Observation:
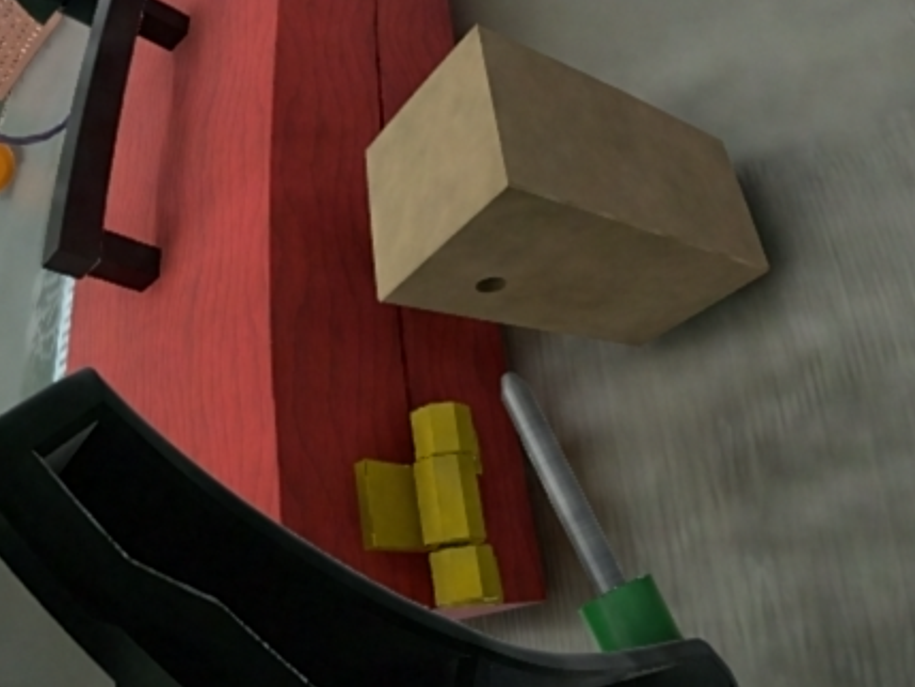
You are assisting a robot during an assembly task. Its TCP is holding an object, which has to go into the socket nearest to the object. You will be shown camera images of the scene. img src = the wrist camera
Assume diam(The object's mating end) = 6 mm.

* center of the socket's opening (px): [490, 285]
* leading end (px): [507, 375]
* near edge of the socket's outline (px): [489, 277]
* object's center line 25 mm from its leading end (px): [560, 483]
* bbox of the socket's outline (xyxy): [474, 277, 506, 292]
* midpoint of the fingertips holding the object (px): [637, 654]
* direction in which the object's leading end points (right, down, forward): [-0.42, -0.81, 0.41]
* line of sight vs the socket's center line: 62°
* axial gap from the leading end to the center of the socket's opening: 18.7 mm
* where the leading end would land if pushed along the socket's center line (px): [493, 294]
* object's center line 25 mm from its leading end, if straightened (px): [529, 494]
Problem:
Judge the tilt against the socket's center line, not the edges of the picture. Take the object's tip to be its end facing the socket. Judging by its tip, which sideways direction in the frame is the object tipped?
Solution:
Left
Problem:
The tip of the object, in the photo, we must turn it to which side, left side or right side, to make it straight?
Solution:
right
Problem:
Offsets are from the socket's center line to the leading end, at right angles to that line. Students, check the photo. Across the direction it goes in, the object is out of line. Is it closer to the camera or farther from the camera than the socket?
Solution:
Farther
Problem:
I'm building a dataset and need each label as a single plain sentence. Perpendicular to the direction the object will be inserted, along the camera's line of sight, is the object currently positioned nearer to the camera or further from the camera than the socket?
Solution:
It is positioned further from the camera.
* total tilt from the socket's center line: 14°
